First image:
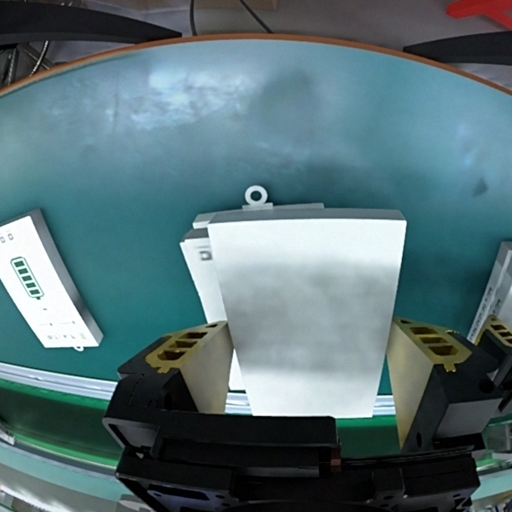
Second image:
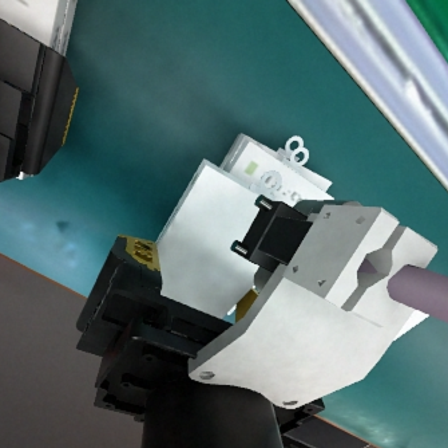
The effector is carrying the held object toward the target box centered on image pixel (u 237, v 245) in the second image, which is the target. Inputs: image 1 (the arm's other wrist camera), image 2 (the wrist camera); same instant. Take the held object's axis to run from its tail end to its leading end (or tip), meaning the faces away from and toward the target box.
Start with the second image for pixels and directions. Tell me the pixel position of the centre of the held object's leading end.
(201, 264)
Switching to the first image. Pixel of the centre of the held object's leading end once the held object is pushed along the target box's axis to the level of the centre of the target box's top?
(308, 303)
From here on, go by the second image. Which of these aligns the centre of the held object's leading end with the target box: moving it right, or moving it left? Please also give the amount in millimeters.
31 mm right
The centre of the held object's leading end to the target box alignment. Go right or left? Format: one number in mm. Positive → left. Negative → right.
-31
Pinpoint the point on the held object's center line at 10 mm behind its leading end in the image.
(202, 272)
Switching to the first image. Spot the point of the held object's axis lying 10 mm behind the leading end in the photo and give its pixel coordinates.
(309, 342)
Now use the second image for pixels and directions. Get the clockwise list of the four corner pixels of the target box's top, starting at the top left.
(249, 139), (336, 198), (229, 316), (157, 282)
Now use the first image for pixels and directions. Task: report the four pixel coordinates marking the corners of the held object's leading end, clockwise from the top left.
(215, 212), (399, 209), (370, 401), (255, 401)
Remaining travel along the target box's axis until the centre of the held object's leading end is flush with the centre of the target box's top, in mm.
21 mm
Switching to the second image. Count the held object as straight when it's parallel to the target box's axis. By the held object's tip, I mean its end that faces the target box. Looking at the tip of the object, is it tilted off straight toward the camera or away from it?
Toward
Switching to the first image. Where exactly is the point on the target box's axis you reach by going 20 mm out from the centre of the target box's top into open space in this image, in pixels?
(268, 353)
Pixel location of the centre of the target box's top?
(270, 329)
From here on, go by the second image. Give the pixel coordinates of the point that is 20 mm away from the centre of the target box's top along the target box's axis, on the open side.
(242, 257)
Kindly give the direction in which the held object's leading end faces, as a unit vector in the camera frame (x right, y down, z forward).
[0.00, -0.61, 0.79]
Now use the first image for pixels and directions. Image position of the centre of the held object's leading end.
(310, 329)
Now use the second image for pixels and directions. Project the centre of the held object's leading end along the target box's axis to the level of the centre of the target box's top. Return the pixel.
(199, 251)
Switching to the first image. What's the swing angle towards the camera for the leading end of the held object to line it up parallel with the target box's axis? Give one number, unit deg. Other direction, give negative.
4
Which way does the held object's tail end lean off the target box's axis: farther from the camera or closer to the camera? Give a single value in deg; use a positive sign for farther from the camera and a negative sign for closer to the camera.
-4
